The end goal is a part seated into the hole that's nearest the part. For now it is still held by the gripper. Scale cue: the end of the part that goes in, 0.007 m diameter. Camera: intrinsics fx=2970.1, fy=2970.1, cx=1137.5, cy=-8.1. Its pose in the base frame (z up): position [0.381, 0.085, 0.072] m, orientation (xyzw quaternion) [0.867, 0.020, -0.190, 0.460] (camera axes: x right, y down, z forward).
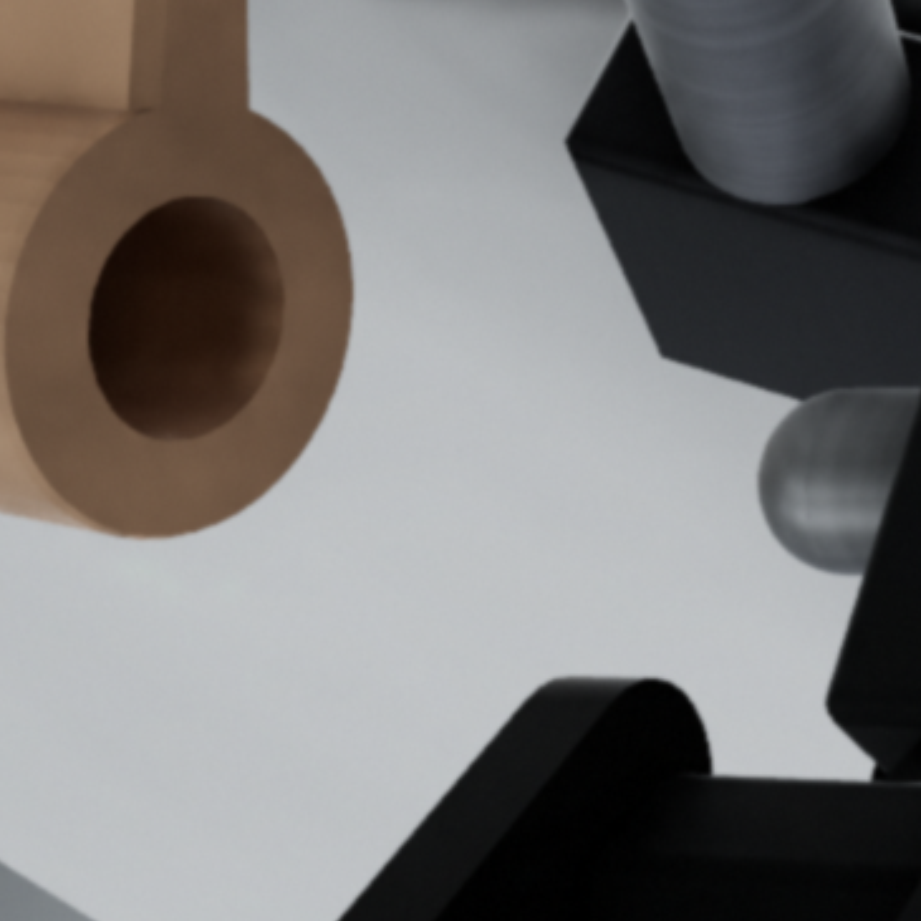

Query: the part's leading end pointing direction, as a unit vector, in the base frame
[-0.95, -0.27, 0.13]
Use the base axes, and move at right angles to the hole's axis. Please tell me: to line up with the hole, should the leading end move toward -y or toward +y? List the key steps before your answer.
Move toward the bottom of the picture ≈ -3.0 mm, along [0.12, -0.41, 0.90]
Move away from the viewer ≈ 0.1 mm, along [0.26, -0.87, -0.43]
y: -3.0 × -0.41 + 0.1 × -0.87 = 1.1 mm
So: +y
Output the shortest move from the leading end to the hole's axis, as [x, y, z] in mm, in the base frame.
[-0.3, 1.1, -2.8]
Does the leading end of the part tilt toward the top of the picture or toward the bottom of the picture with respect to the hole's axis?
down
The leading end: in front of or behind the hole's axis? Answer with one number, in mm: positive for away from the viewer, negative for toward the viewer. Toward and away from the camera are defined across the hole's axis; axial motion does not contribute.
-0.1
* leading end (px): [773, 480]
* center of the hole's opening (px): [189, 318]
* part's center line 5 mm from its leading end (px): [884, 481]
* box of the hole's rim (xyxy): [88, 196, 284, 441]
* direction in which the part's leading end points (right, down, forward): [-0.89, 0.06, 0.45]
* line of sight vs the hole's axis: 41°
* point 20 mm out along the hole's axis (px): [521, 364]
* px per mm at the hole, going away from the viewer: 17.6
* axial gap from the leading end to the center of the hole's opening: 33.9 mm
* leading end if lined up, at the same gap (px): [788, 401]
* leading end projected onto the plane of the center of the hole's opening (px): [173, 385]
